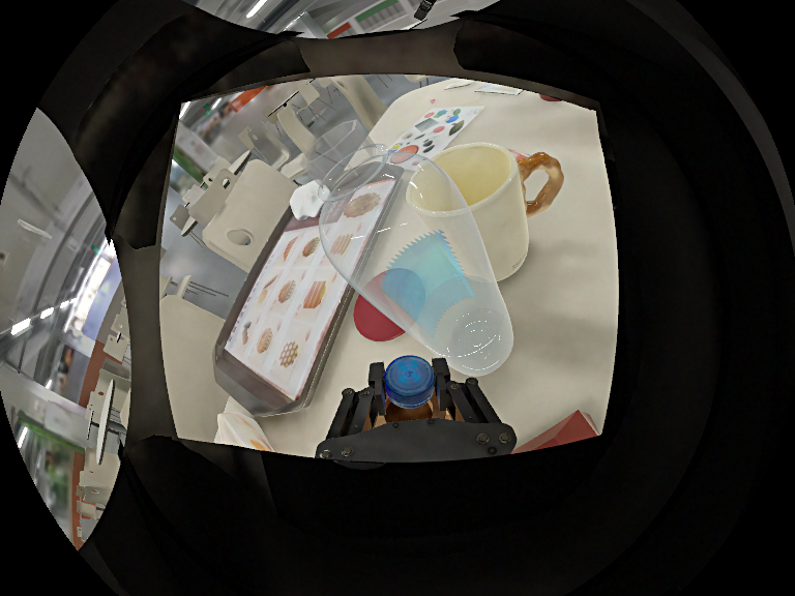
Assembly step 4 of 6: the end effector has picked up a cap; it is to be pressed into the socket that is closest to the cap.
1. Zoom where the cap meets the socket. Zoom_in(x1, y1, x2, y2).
zoom_in(350, 330, 490, 470)
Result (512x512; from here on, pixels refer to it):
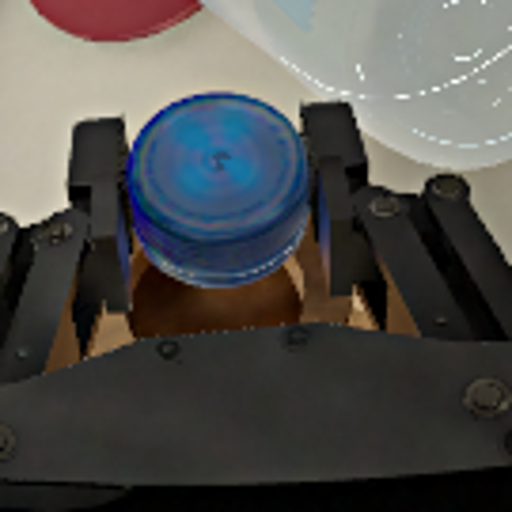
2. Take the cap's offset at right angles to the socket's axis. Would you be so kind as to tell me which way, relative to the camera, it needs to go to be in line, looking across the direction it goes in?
Toward the camera
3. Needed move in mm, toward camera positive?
13 mm
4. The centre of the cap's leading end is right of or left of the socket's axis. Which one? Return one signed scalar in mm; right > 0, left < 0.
2
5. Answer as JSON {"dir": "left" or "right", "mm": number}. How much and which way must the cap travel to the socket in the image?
{"dir": "left", "mm": 2}
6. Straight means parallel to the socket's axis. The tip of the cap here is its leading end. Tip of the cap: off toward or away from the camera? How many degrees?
Toward, 5°
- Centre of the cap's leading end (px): (219,212)
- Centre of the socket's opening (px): (213,293)
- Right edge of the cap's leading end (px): (306,204)
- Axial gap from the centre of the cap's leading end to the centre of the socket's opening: 7 mm
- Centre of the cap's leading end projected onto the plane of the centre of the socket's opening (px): (221,228)
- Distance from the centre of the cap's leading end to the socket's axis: 13 mm
